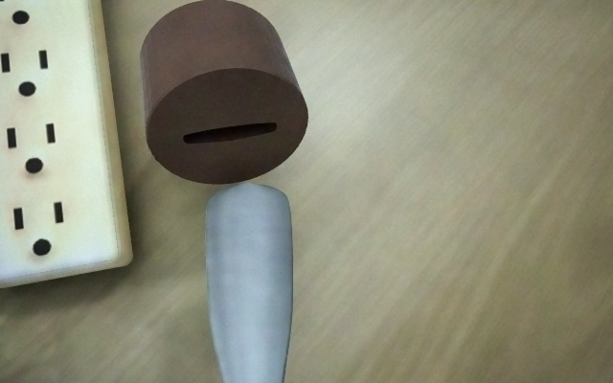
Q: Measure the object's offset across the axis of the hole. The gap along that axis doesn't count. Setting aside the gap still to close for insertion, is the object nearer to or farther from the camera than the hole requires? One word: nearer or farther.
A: farther
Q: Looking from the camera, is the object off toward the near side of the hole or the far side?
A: Far side
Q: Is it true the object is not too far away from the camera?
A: No
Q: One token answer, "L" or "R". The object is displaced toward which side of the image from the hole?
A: R
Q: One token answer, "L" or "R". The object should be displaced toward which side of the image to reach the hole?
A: L
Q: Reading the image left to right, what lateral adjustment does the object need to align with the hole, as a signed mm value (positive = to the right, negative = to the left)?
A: -1.4 mm
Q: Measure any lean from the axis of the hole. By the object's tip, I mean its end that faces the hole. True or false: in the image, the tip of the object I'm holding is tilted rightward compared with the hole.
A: True
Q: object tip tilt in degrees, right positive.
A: 10
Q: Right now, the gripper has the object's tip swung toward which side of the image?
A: Right
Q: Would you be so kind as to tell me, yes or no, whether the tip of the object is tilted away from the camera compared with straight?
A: Yes
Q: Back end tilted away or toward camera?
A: toward
